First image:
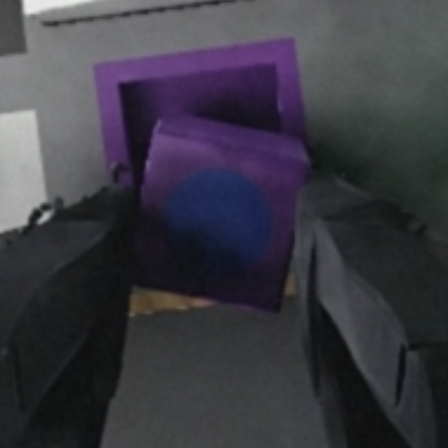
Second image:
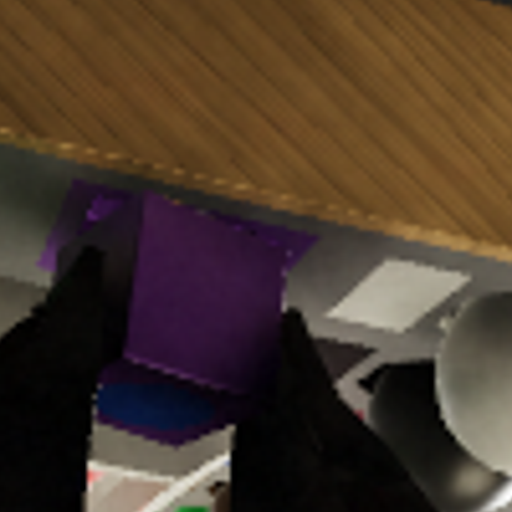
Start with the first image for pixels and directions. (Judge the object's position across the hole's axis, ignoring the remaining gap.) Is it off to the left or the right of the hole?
right
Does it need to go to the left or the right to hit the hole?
left
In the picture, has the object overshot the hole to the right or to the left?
It has overshot to the right.
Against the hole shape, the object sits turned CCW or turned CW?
CW
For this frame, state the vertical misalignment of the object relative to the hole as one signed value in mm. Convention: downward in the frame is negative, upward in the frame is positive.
-6.3 mm
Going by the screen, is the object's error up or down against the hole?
The error is down on the screen.
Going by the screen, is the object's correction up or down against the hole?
The correction is up on the screen.
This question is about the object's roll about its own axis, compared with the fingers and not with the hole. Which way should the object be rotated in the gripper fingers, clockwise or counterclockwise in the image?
Counterclockwise
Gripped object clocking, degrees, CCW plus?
-11.1°
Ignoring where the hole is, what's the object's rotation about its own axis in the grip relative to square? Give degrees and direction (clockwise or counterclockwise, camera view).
11.1° clockwise
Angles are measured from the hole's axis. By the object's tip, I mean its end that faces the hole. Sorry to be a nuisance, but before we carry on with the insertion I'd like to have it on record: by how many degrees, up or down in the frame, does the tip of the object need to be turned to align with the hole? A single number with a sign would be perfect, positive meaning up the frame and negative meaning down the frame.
-5.4°
